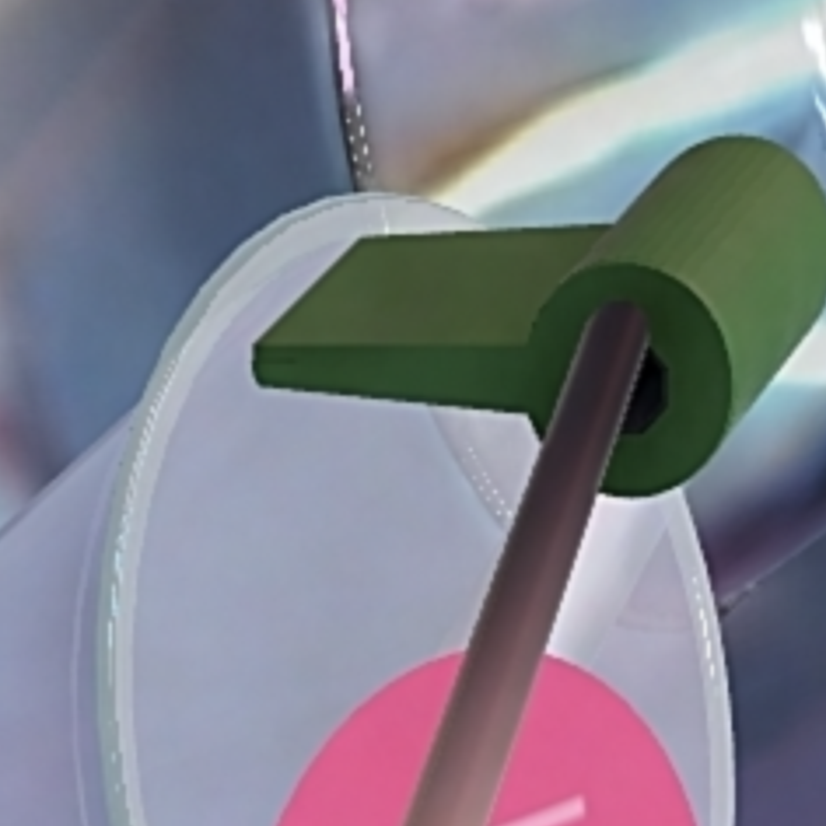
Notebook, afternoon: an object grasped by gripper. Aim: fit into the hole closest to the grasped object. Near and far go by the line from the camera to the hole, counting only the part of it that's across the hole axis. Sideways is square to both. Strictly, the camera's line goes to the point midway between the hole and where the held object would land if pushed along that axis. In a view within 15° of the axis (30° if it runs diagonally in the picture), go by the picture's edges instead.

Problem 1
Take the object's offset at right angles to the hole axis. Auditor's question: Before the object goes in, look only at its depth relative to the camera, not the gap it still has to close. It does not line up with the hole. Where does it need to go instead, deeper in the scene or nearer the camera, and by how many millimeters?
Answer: Deeper in the scene, 3.7 mm
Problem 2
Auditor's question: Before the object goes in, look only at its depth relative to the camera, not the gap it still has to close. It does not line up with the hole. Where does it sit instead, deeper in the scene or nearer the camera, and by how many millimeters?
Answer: Nearer the camera, 3.7 mm
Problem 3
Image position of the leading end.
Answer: (617, 331)
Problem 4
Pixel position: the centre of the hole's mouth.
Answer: (624, 386)
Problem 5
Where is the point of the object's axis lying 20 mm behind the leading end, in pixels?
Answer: (550, 522)
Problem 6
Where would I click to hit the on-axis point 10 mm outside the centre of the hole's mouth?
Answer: (565, 457)
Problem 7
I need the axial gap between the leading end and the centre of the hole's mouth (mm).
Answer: 1.8 mm
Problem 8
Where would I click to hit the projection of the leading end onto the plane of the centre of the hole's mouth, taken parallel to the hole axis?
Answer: (628, 318)
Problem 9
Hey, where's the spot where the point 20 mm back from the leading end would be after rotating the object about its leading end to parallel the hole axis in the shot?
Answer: (492, 478)
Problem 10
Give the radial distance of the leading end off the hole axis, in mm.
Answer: 4.8 mm
